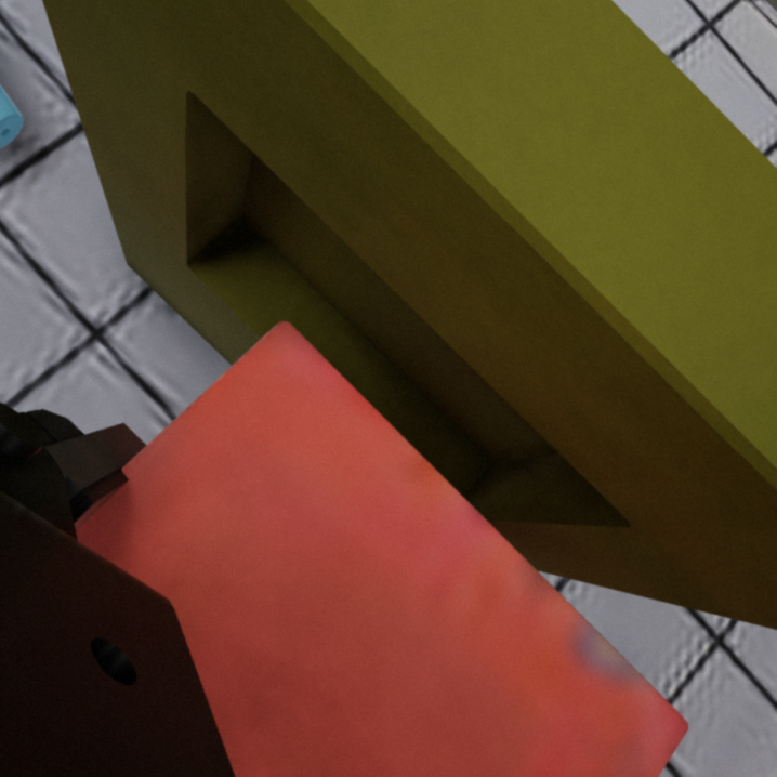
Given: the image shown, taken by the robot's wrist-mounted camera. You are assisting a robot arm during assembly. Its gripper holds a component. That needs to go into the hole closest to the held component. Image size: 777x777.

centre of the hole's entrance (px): [353, 365]
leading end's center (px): [410, 518]
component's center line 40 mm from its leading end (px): [230, 721]
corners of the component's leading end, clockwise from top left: [283, 305], [709, 738], [479, 633], [235, 389]
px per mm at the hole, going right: 6.3
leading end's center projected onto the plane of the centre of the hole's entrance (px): [451, 470]
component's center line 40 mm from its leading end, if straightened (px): [233, 723]
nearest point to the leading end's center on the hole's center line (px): [307, 412]
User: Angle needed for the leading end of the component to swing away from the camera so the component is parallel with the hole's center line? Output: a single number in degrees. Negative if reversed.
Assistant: -1.7
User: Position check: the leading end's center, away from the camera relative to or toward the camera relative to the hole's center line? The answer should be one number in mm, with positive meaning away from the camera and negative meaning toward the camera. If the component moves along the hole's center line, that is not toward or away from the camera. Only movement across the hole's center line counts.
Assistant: 7.6
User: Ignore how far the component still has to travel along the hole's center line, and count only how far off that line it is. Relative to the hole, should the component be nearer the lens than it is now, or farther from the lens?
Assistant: Nearer
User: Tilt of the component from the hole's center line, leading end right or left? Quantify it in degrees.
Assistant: right, 0.9°
